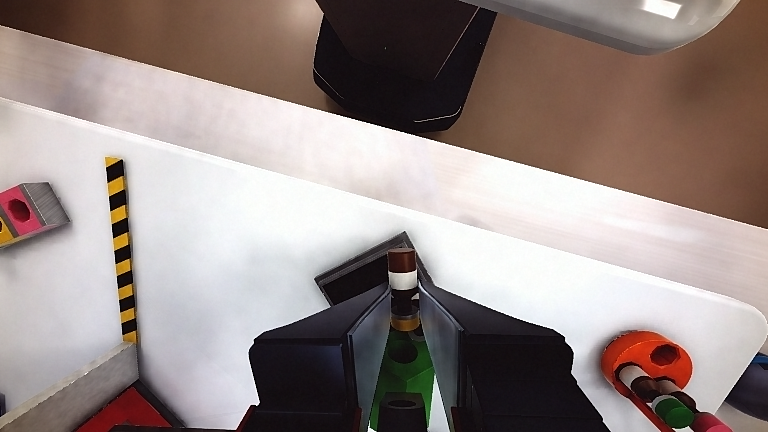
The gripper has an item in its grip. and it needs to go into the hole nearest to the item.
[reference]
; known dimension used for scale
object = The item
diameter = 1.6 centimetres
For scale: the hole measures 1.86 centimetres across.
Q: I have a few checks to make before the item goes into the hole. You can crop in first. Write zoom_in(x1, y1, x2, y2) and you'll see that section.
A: zoom_in(310, 210, 520, 420)
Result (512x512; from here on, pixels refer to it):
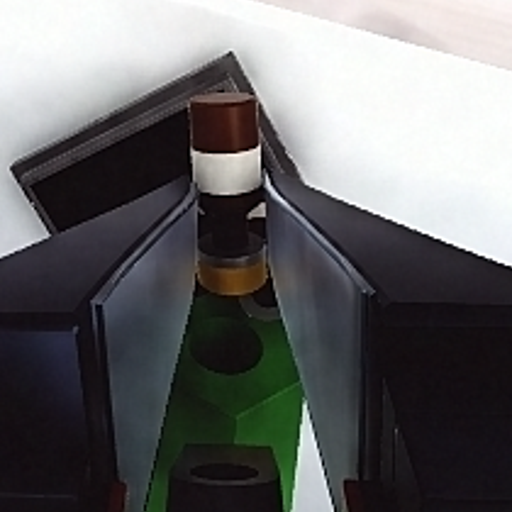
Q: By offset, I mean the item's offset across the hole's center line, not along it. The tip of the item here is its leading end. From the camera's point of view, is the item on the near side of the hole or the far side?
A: The near side.
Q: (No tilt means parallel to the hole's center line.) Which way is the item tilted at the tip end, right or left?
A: Right
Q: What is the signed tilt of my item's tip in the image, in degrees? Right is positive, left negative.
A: 8°
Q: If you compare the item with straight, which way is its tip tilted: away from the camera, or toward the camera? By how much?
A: Toward the camera, 9 degrees
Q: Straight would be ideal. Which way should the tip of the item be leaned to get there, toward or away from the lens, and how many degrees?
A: Away from the lens, 9°
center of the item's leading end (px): [232, 278]
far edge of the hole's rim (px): [227, 317]
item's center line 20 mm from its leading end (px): [227, 193]
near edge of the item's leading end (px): [230, 296]
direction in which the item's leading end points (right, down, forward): [0.06, 1.00, 0.02]
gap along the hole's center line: 0.0212 m
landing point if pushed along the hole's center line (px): [226, 356]
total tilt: 12°
